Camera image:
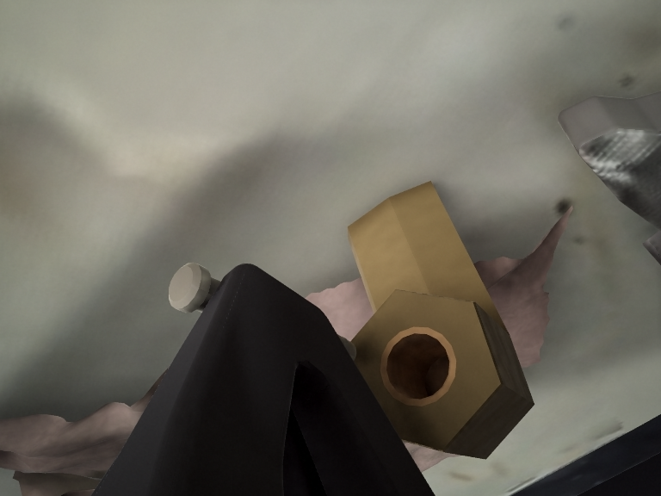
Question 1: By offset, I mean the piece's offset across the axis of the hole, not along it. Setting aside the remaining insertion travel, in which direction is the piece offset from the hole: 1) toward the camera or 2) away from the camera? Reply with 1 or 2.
2
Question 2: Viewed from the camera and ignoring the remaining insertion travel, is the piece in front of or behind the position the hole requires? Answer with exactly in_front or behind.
behind
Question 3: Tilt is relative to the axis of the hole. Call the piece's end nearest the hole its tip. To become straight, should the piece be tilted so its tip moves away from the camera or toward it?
It should be tilted so its tip moves away from the camera.
